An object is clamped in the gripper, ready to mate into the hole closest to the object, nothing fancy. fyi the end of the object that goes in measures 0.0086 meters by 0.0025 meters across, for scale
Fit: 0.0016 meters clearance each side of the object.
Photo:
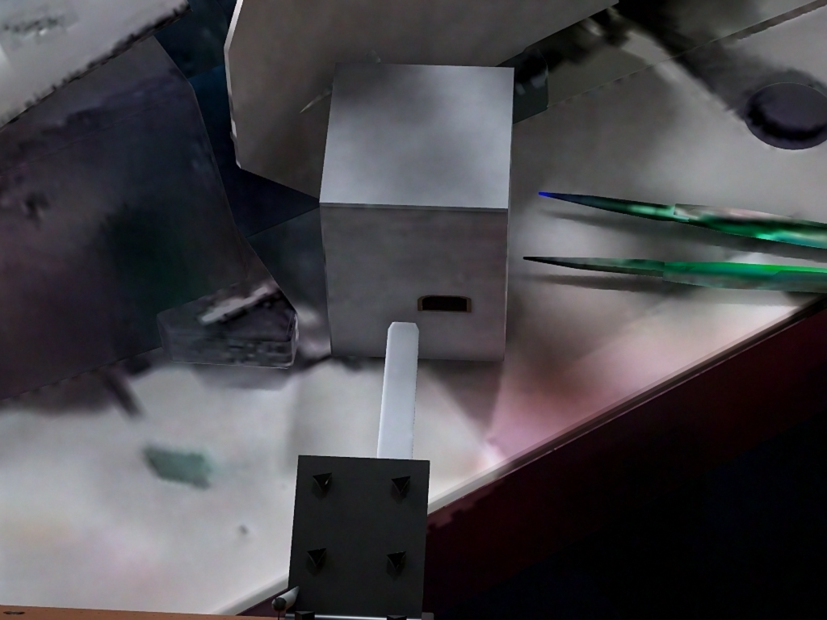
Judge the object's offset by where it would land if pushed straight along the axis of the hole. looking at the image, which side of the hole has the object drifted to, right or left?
left

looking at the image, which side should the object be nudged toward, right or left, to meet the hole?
right

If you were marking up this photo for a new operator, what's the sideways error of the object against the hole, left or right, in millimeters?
Left, 10.1 mm

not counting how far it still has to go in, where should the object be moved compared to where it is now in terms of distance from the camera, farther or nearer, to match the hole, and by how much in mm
farther, 1.3 mm

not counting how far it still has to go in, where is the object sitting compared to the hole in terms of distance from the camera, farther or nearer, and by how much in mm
nearer, 1.3 mm

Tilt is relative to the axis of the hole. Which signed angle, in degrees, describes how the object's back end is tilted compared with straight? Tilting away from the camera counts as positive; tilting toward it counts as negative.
+16°
